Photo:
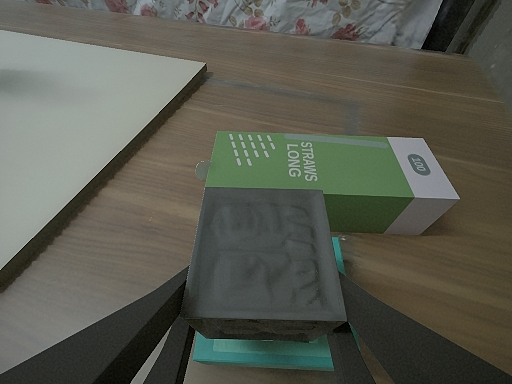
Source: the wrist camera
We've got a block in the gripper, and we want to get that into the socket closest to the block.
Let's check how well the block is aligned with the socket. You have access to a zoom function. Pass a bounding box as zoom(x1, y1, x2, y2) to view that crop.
zoom(150, 144, 390, 384)
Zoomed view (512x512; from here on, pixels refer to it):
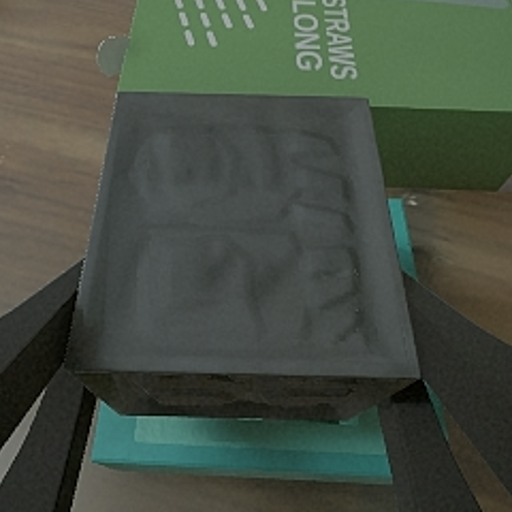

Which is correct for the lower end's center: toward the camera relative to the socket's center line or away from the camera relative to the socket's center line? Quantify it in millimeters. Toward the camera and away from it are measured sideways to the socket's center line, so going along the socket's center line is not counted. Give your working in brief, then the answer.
Lower end at (234, 299), socket at (259, 316)
Gap along the axis ≈ 25.7 mm
Pushed straight in, it lands at (232, 326)
Its miss has a component of 15.1 px toward the camera
Scale that way ≈ 3.43 px/mm
Offset = 15.1 / 3.43 = 4.4 mm
Answer: 4.4 mm toward

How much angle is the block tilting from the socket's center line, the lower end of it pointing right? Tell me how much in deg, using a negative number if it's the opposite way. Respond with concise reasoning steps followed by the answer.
Lower end at (234, 299)
50 mm back along its center line: (242, 217)
If it were straight, that would be at (241, 214)
The difference has a component of 0.7 px right
At about 5.38 px/mm, that's 0.7 / 5.38 = 0.1 mm
Its top leans asin(0.1 / 50) = 0° that way
Answer: 0

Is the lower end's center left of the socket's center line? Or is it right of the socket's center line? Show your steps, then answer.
Lower end at (234, 299), socket at (259, 316)
Gap along the axis ≈ 25.7 mm
Pushed straight in, it lands at (232, 326)
Its miss has a component of 25.3 px left
Scale that way ≈ 3.31 px/mm
Offset = 25.3 / 3.31 = 7.6 mm
Answer: Left

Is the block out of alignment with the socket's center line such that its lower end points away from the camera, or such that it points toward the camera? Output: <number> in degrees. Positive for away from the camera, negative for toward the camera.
1

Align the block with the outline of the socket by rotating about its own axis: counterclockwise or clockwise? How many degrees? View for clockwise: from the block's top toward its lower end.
1 degree clockwise

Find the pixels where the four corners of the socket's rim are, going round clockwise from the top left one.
(180, 229), (339, 237), (359, 425), (160, 415)

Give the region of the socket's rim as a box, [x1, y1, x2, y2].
[160, 229, 359, 425]

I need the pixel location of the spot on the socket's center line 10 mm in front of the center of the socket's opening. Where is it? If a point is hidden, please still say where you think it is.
(261, 306)

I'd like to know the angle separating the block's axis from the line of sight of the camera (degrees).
17

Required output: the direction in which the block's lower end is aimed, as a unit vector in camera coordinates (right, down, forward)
[-0.01, 0.61, 0.79]

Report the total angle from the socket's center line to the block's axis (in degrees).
1
